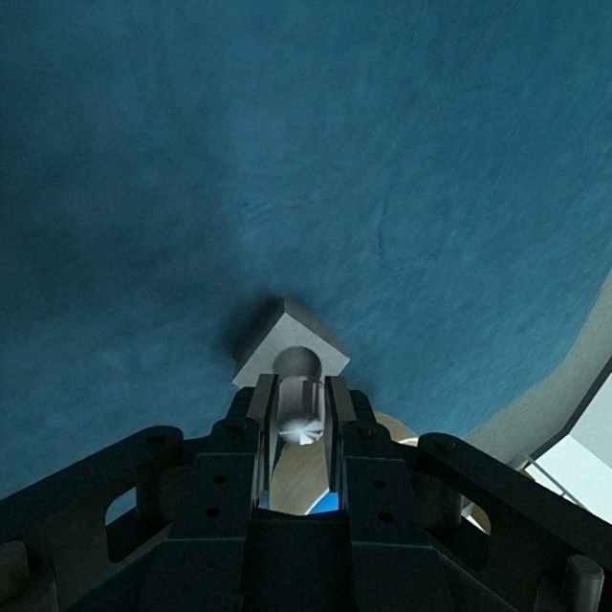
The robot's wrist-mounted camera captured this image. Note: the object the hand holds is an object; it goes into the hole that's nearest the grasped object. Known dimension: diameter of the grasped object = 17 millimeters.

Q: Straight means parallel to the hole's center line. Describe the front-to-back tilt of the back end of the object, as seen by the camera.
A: Leaning away from the camera

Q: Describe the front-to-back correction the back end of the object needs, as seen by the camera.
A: Leaning toward the camera

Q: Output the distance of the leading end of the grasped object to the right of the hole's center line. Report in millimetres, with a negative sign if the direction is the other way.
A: 1.0

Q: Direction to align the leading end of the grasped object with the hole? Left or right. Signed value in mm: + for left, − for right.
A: 1.0

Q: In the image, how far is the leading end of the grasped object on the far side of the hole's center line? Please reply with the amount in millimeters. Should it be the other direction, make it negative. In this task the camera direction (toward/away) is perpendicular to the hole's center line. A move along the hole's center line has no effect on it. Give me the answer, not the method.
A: -4.6

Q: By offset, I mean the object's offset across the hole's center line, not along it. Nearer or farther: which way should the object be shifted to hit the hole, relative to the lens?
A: Farther

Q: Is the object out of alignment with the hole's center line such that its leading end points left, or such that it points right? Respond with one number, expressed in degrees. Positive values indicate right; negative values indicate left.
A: 6

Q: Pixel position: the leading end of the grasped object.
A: (301, 391)

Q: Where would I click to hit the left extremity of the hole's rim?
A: (272, 372)

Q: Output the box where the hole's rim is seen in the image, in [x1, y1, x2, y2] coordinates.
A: [272, 345, 321, 393]

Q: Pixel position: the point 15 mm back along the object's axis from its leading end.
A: (300, 423)

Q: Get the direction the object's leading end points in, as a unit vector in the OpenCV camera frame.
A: [0.02, -0.55, 0.83]

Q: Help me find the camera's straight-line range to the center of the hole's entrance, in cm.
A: 19.7 cm

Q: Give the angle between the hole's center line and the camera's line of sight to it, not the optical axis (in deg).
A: 20°

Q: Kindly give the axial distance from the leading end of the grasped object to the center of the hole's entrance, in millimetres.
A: 36.0 mm

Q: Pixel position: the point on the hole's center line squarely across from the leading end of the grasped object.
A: (300, 403)

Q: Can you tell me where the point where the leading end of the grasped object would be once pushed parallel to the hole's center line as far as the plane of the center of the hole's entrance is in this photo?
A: (298, 359)
